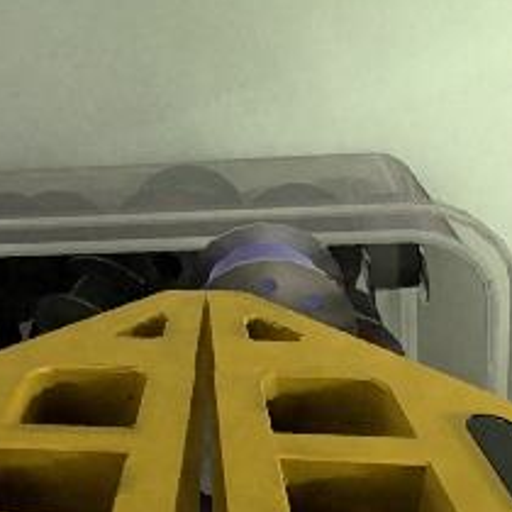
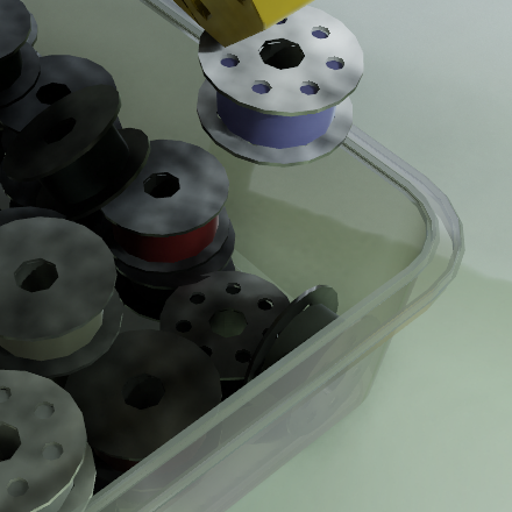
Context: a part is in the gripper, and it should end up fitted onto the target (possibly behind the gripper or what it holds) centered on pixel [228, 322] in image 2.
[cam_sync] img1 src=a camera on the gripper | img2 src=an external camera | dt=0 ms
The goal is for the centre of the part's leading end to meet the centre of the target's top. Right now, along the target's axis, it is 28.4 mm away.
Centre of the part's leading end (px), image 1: (264, 293)
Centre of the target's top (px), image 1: (299, 261)
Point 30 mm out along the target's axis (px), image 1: (313, 385)
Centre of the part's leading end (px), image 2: (275, 109)
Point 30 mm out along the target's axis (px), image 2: (226, 169)
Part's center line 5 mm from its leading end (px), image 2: (278, 78)
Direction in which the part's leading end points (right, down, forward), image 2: [-0.08, 0.48, 0.87]
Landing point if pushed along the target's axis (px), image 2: (268, 257)
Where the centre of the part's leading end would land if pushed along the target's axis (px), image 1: (260, 191)
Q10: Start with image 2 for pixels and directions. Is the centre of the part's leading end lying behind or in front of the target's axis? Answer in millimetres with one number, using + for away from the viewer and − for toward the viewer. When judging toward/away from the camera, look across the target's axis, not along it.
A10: 13.4
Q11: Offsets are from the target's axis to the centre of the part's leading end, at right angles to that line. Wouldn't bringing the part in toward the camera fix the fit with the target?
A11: Yes
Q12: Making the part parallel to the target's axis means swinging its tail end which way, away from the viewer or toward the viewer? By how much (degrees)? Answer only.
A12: 3 deg away
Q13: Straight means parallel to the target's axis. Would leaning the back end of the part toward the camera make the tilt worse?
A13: Yes
